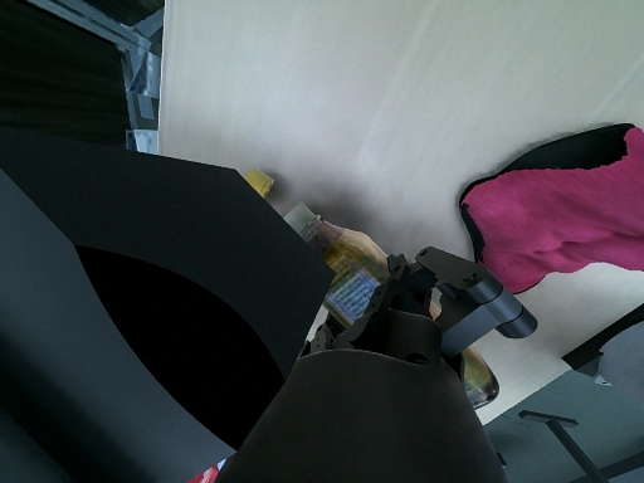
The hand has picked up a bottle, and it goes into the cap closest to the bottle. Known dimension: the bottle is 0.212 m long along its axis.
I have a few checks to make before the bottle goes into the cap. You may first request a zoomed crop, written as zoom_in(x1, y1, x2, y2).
zoom_in(200, 140, 370, 310)
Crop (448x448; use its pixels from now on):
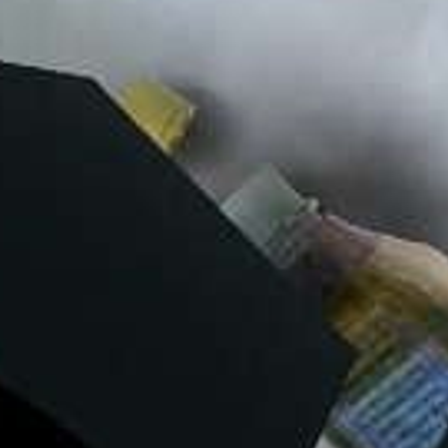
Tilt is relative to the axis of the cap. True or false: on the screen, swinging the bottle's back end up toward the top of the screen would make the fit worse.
False
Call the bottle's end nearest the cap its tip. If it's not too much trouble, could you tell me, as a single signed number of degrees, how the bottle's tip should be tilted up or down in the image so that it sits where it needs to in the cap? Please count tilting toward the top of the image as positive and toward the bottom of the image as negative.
-14°
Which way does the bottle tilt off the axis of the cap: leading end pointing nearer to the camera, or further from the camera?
Further
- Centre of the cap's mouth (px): (172, 146)
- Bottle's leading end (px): (241, 193)
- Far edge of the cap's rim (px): (174, 147)
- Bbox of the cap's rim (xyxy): [152, 112, 191, 179]
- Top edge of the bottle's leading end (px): (269, 165)
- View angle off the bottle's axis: 79 deg
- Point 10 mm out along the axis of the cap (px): (198, 162)
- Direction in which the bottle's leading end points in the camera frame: [-0.70, -0.71, -0.01]
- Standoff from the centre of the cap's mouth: 27 mm
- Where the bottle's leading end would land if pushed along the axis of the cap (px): (168, 148)
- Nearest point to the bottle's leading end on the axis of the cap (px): (242, 188)
